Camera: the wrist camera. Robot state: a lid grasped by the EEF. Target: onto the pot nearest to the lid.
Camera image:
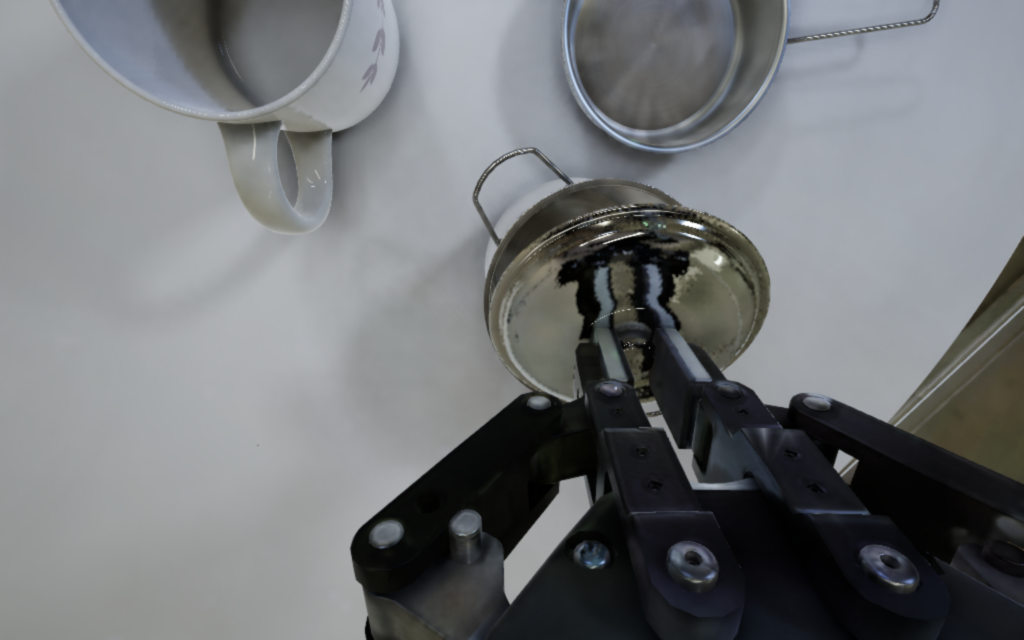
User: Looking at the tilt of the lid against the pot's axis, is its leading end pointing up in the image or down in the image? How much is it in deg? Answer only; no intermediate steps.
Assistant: up, 26 deg
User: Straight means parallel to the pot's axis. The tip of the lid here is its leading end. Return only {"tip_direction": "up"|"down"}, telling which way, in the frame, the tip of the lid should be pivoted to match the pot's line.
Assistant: {"tip_direction": "down"}
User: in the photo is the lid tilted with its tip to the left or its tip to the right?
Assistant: right
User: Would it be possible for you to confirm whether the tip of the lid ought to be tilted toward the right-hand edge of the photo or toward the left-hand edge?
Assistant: It ought to be tilted toward the left-hand edge.
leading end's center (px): [624, 323]
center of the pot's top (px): [602, 301]
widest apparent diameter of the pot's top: 241 px
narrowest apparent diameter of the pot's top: 220 px
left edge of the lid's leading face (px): [488, 318]
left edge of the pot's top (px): [482, 304]
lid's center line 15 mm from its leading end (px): [631, 355]
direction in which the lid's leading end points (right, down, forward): [0.01, -0.69, 0.72]
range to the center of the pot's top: 20.4 cm
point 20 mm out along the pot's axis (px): [616, 317]
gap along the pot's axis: 26.7 mm
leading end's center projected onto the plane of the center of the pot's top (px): [605, 302]
